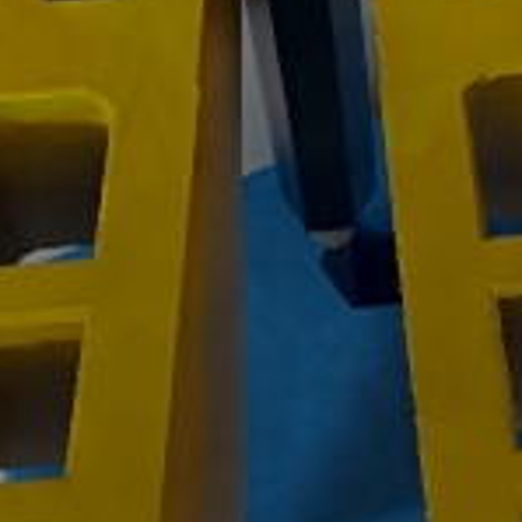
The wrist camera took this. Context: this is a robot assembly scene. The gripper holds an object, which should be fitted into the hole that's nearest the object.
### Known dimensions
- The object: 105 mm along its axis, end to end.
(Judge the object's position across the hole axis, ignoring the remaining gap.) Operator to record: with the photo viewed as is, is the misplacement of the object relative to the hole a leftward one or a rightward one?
Leftward
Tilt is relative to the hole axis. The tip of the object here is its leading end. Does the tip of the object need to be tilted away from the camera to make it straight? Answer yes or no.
no
